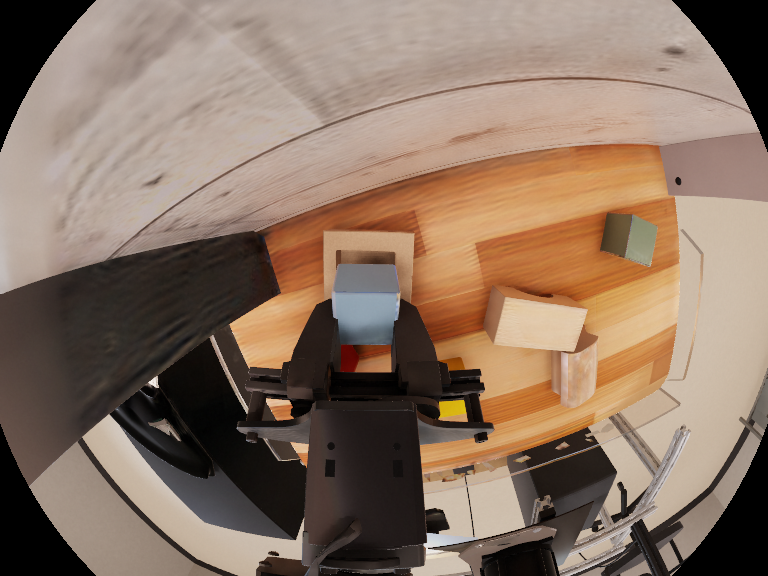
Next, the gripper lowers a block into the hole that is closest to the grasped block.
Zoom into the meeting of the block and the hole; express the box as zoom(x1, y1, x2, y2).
zoom(300, 210, 450, 360)
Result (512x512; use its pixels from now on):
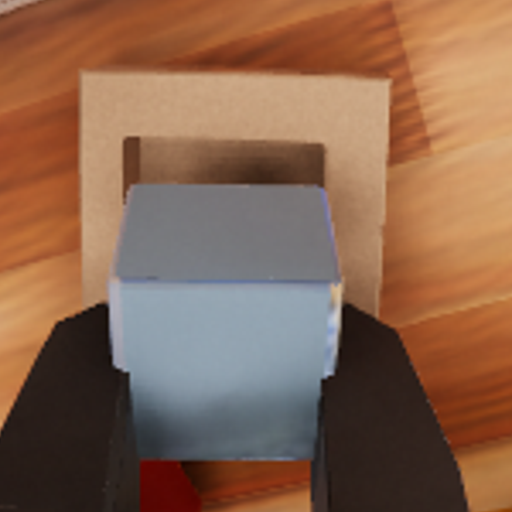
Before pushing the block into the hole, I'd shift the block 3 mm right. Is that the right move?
No. That move goes the wrong way. Swing the block's back end 7.9° left and 14.9° up in the image, pivoting on its leading end. Shift the block 3 mm left. Then slide it straight in.
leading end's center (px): [226, 267]
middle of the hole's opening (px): [221, 239]
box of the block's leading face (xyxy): [128, 181, 325, 345]
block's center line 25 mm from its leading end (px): [225, 360]
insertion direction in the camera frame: [0.09, -0.26, 0.96]
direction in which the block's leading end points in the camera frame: [-0.05, -0.50, 0.87]
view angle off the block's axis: 29.9°
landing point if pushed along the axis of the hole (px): [239, 244]
